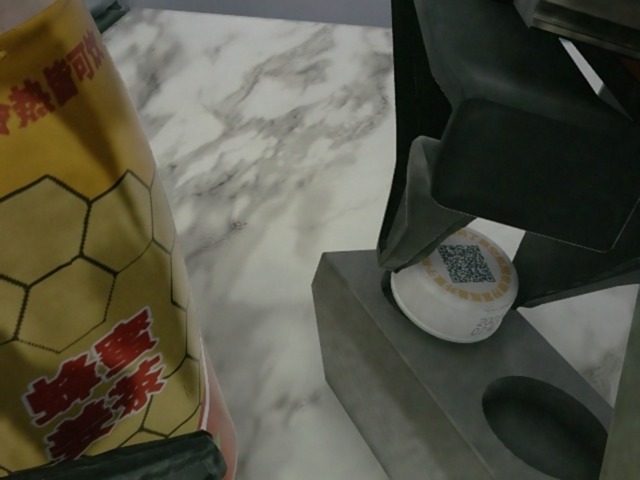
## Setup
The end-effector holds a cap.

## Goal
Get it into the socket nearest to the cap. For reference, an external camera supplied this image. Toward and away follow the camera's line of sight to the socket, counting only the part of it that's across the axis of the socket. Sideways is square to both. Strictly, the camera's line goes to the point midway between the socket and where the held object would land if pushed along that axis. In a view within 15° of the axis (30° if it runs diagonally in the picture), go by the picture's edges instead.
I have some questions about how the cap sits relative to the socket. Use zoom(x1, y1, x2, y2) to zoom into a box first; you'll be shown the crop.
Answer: zoom(360, 200, 560, 400)
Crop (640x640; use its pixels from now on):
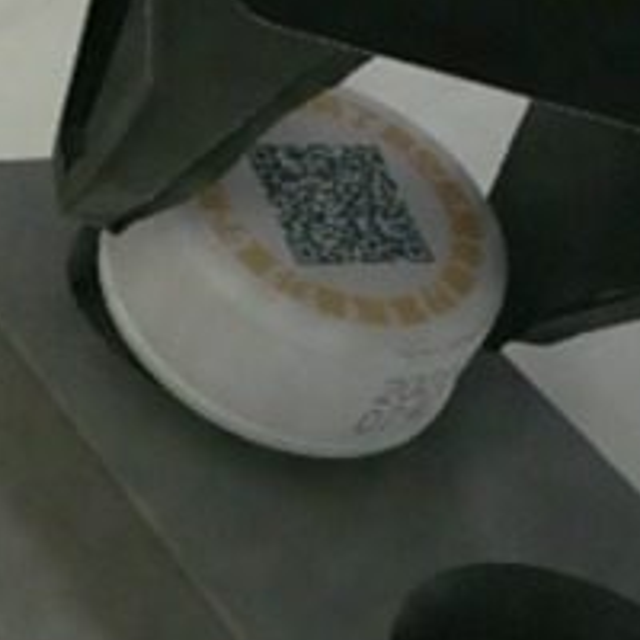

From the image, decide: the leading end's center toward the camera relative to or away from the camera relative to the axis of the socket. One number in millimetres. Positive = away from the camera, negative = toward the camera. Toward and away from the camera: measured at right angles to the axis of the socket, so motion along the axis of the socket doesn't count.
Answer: -4

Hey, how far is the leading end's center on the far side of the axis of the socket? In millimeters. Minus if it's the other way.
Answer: -4

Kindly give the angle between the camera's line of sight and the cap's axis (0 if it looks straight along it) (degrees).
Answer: 46.7°

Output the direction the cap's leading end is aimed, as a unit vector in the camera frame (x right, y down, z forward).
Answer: [-0.27, 0.67, 0.69]

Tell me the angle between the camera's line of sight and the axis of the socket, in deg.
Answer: 58.6°

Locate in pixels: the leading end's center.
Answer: [275, 303]

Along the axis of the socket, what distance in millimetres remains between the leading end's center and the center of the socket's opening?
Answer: 4 mm

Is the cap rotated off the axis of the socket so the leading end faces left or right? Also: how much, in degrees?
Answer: Left, 4.6°

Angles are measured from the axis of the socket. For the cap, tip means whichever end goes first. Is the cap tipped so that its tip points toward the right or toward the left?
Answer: Its tip points toward the left.

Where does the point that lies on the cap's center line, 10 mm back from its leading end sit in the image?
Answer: [324, 224]

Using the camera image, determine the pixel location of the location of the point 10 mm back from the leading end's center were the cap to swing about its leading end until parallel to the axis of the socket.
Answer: [321, 205]

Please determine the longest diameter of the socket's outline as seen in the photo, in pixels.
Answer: 380 px

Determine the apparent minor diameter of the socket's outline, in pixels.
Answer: 195 px

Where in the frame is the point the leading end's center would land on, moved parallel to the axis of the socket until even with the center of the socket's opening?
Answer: [255, 345]

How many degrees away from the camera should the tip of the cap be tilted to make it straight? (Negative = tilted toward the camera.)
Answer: -12.7°
